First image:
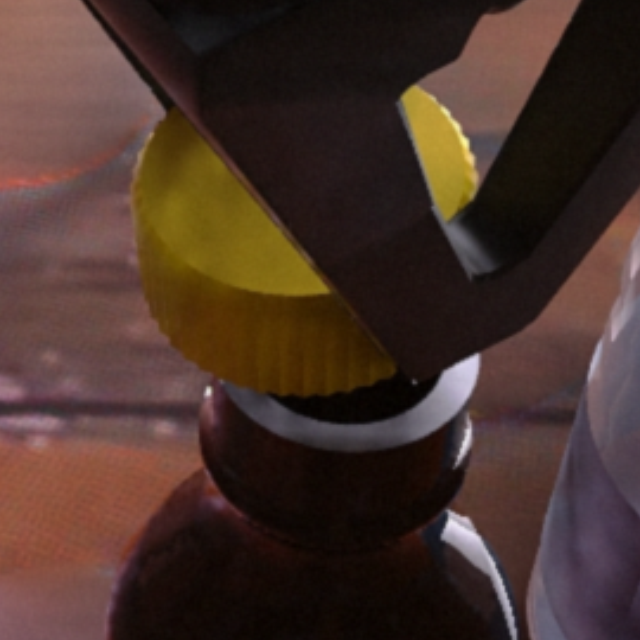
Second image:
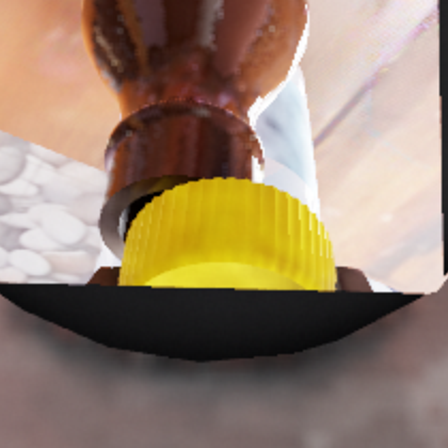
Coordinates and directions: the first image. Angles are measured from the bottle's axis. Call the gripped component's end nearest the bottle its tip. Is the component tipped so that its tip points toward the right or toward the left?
Its tip points toward the right.
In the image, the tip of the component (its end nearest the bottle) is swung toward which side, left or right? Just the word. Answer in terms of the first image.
right
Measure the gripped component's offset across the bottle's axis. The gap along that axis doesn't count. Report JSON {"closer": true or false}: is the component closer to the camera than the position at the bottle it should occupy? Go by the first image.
{"closer": false}
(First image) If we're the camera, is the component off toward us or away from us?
away from us
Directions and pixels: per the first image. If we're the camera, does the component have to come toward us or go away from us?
toward us
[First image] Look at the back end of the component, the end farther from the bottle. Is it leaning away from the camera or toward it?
Toward it
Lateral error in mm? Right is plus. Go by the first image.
-4.6 mm
